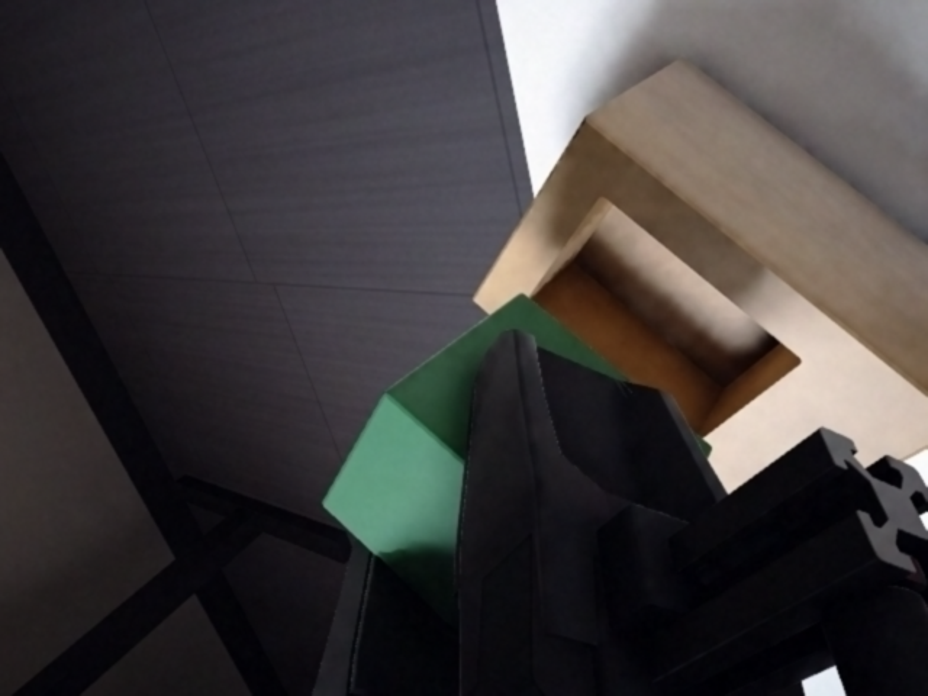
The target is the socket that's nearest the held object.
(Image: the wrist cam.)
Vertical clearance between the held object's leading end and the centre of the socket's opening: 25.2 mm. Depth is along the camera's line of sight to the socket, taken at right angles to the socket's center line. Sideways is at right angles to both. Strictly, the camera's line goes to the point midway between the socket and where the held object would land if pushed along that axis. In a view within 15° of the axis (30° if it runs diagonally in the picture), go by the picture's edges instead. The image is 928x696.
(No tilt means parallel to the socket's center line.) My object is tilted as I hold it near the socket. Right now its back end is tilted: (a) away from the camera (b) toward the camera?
b
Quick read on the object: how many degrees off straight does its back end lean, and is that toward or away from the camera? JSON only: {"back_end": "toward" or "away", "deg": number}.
{"back_end": "toward", "deg": 9.2}
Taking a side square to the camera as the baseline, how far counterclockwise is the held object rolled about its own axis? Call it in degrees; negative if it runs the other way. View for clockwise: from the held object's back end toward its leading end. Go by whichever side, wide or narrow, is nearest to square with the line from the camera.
-0.3
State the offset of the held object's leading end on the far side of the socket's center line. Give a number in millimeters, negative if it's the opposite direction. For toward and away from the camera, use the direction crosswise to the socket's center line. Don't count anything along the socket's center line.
4.5
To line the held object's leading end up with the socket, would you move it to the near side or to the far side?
Near side
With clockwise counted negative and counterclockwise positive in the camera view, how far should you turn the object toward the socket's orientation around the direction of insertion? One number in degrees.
-2.7°
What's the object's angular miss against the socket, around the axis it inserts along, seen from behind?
2.7 degrees counterclockwise
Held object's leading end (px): (573,416)
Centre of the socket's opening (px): (647,330)
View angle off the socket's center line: 36.7°
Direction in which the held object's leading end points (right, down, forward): [0.50, -0.38, 0.78]
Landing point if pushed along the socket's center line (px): (632,342)
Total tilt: 9.2°
